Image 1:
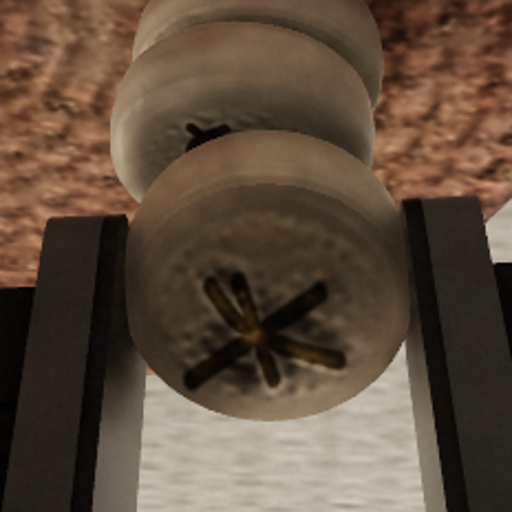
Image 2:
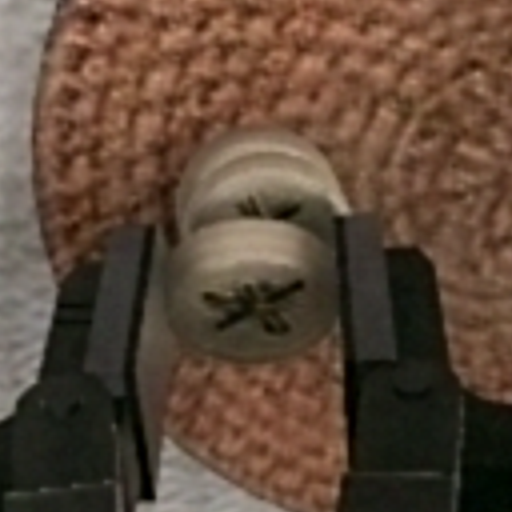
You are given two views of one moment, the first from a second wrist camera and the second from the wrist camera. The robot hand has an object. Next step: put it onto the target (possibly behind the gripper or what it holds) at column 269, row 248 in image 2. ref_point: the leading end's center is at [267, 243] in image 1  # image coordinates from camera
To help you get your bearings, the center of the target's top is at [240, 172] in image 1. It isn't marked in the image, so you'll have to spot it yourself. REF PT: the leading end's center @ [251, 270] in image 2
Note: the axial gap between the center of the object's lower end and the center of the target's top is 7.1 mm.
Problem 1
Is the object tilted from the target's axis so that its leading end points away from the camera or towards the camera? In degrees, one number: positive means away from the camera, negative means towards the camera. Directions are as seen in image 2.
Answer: -21.2
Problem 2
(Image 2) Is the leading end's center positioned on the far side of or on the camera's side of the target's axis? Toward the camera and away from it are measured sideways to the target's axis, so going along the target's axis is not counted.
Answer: Camera's side
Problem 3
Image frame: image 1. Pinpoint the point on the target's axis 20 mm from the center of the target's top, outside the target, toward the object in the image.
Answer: [227, 377]
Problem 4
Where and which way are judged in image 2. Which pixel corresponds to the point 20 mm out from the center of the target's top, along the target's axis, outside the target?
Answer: [276, 317]
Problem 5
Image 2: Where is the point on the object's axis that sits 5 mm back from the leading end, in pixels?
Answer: [251, 296]
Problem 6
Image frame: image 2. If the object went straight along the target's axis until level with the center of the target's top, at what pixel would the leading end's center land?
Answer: [249, 247]
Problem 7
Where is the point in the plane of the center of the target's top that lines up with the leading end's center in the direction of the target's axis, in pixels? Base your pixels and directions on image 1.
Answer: [270, 176]
